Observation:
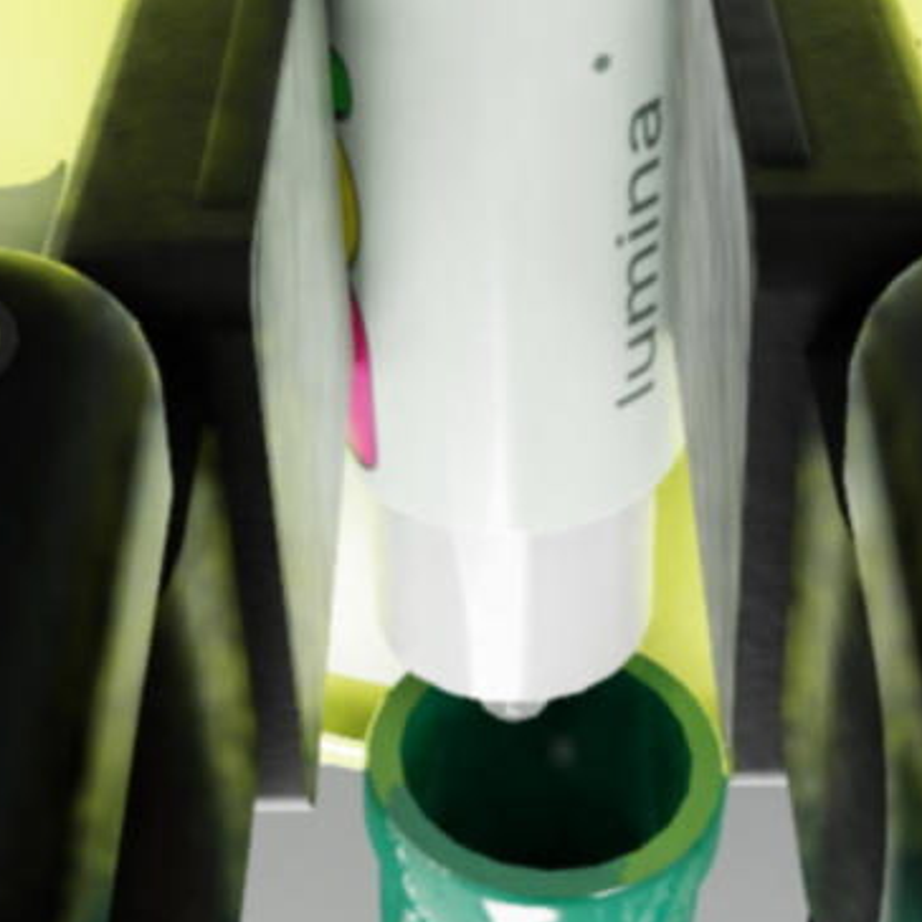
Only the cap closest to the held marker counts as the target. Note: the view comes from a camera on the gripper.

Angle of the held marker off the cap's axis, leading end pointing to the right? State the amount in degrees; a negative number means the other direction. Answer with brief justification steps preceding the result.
Leading end at [515, 708]
30 mm back along its center line: [501, 221]
If it were straight, that would be at [541, 221]
The difference has a component of 39.9 px to the left
At about 23.24 px/mm, that's 39.9 / 23.24 = 1.7 mm
Its tail end leans asin(1.7 / 30) = 3° that way, so its leading end points to the right
Final answer: 3
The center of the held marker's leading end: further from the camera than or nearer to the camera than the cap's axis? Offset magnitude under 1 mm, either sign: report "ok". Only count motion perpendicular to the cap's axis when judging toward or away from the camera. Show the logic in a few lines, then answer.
Leading end at [515, 708], cap at [545, 753]
Gap along the axis ≈ 1.5 mm
Pushed straight in, it lands at [514, 728]
Its miss has a component of 22.2 px further from the camera
Scale that way ≈ 14.65 px/mm
Offset = 22.2 / 14.65 = 1.5 mm
Final answer: further
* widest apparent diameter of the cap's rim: 292 px
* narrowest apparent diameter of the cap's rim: 219 px
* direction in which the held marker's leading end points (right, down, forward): [0.05, 0.82, 0.57]
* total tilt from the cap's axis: 3°
